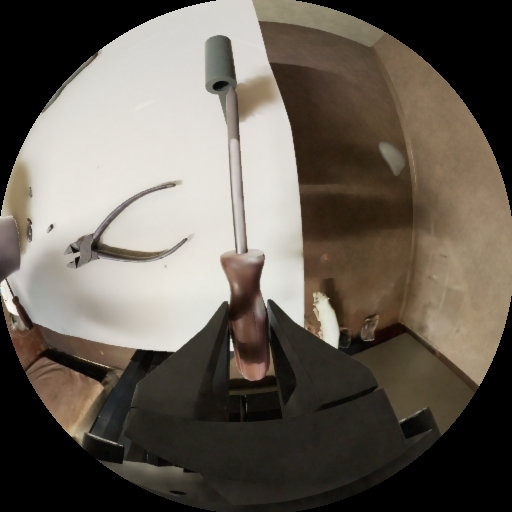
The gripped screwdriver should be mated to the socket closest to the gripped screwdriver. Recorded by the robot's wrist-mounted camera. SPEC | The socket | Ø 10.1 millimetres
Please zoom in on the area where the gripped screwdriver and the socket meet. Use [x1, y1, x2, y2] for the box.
[170, 50, 270, 150]
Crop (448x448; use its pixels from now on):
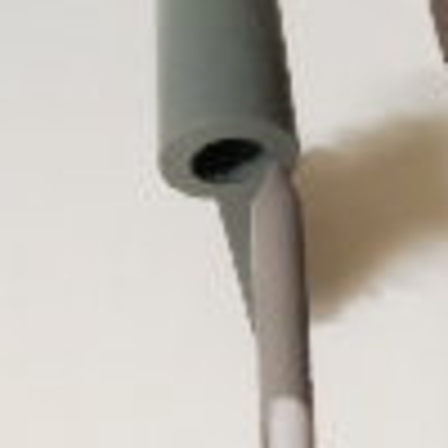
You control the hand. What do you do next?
Tilt the gripped screwdriver's back end 3° right, pivoting on its leading end. Move the gripped screwdriver 0.0058 m left and 0.0018 m closer to the camera. Then push it straight in.
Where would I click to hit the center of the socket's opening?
[229, 162]
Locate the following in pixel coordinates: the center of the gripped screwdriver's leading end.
[276, 164]
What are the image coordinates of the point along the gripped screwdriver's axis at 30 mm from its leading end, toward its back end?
[283, 342]
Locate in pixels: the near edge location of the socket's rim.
[226, 138]
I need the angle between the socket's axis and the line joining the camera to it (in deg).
48°
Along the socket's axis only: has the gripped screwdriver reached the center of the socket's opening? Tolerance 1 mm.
yes
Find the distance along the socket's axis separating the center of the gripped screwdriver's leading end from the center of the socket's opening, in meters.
0.0001 m
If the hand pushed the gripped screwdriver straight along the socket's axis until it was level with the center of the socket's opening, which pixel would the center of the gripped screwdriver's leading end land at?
[276, 164]
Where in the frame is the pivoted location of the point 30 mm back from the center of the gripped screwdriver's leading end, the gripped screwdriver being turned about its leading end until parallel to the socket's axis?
[297, 340]
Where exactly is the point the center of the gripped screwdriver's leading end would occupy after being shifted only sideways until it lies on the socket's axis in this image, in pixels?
[229, 162]
